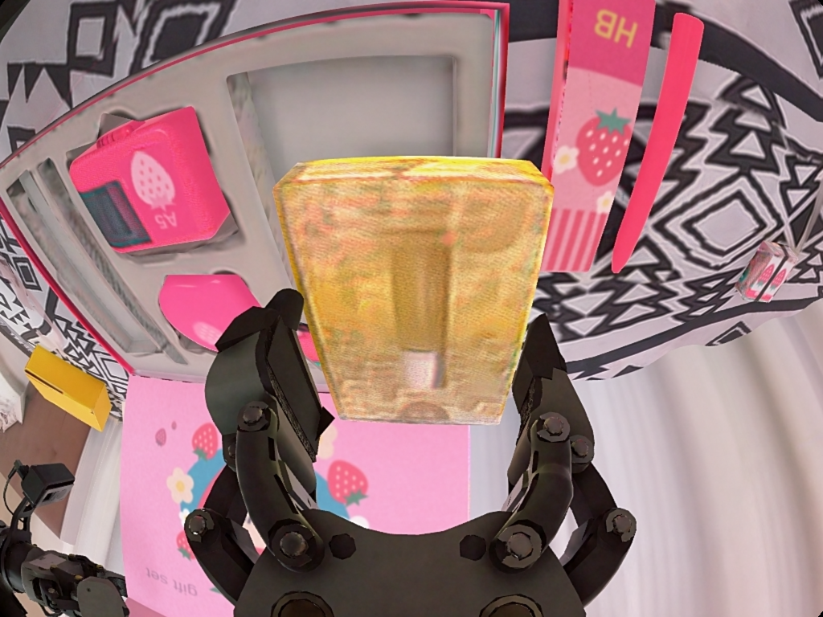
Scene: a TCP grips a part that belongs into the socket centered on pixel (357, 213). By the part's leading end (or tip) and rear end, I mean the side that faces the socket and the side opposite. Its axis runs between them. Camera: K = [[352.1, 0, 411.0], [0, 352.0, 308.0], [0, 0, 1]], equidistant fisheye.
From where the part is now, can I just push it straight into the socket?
Not yet. Swing the part's rear end 9° away from the camera, pivoting on its leading end. Shift the part 29 mm left and 23 mm toward the camera. Then slide it straight in.
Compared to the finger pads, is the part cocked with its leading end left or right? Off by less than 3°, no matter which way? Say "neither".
neither
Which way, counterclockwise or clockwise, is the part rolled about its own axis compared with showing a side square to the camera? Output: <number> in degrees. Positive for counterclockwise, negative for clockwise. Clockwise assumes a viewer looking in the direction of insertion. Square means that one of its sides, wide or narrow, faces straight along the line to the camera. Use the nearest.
2
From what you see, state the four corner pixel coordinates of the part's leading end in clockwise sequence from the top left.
(295, 163), (533, 157), (493, 387), (347, 389)
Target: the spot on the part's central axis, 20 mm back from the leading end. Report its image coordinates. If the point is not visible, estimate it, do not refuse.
(417, 336)
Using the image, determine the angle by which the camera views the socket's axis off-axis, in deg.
35°
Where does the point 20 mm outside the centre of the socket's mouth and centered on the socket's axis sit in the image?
(349, 242)
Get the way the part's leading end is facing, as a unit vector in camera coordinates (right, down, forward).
[0.02, -0.65, 0.76]
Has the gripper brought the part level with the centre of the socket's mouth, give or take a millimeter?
No
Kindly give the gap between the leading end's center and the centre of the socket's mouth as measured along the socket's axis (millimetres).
25 mm
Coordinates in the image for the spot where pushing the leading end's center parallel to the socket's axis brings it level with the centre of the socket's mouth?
(418, 262)
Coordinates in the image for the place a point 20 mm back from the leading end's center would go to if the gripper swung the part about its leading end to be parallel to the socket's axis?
(417, 341)
